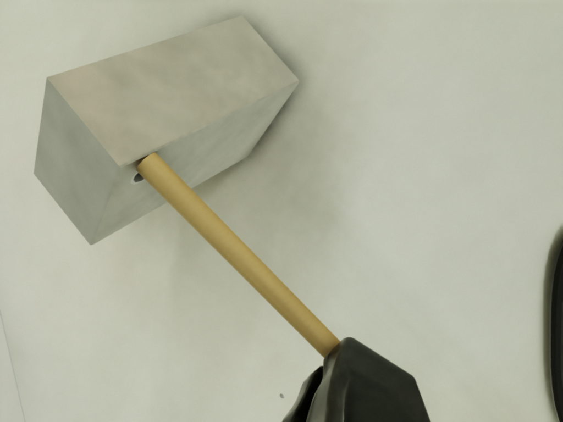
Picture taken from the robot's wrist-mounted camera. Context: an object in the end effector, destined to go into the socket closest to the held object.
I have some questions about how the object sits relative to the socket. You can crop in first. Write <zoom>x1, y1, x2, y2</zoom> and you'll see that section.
<zoom>100, 110, 250, 260</zoom>
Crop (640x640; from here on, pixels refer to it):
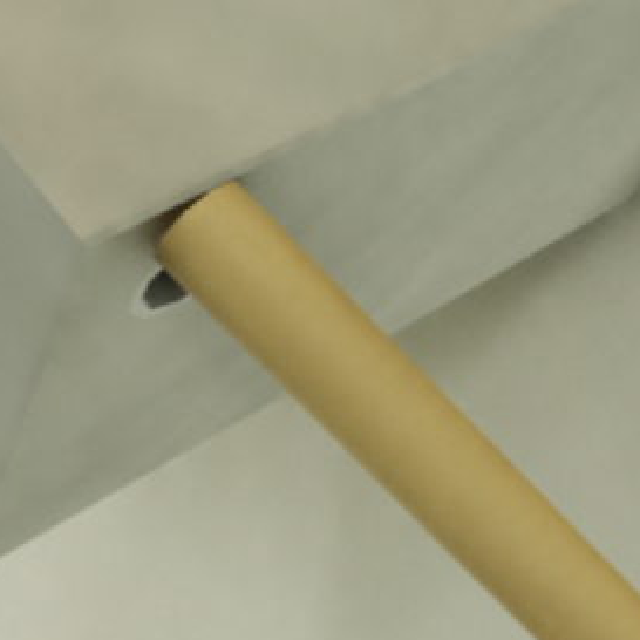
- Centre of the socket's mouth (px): (193, 267)
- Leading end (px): (197, 221)
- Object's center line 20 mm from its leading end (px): (438, 465)
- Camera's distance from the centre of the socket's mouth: 14.3 cm
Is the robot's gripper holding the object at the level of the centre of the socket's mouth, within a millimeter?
Yes
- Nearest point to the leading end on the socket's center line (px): (199, 274)
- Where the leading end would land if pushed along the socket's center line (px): (191, 214)
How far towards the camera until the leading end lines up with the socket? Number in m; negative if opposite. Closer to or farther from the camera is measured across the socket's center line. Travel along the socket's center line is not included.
-0.008
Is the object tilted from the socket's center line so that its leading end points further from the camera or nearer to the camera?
Nearer
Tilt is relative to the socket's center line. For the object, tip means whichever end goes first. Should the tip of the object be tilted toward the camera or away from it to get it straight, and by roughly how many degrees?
Away from the camera, 4°
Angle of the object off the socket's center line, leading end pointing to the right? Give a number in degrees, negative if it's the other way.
-5
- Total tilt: 7°
